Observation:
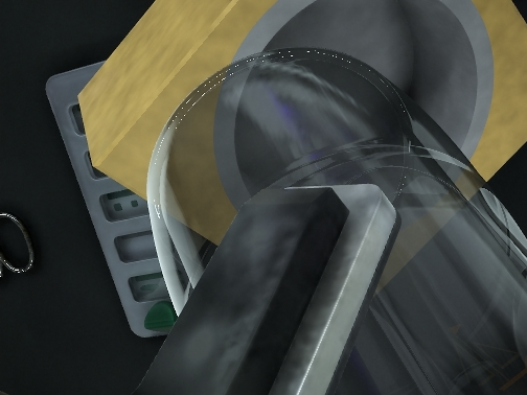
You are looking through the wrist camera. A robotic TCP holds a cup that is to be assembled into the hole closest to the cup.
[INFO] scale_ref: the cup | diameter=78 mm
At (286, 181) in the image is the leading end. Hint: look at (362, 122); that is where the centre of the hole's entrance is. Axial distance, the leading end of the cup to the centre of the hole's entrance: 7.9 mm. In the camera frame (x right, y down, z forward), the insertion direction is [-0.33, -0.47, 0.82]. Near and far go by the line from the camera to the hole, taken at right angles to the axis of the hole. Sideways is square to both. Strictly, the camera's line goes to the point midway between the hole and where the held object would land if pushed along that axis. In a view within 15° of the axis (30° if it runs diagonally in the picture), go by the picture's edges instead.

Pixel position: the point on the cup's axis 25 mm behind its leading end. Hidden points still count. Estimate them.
(314, 229)
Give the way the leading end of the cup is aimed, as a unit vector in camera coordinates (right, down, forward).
[-0.26, -0.51, 0.82]
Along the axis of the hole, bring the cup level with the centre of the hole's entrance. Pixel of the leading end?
(276, 169)
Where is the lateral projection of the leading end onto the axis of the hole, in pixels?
(375, 132)
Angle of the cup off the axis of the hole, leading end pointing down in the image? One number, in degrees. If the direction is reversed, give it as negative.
-5
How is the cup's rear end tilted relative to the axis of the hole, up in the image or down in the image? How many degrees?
5 degrees down
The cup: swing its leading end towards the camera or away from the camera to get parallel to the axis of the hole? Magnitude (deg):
2 degrees towards
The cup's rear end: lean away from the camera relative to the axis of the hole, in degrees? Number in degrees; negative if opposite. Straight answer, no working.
-2
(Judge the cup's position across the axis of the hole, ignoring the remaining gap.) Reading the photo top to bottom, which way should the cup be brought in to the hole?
Toward the top
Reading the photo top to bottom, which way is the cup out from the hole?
Toward the bottom
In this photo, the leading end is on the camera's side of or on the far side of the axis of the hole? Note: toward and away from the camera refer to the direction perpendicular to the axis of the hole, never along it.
camera's side
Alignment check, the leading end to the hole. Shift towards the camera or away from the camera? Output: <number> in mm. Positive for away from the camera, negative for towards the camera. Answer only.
10.7
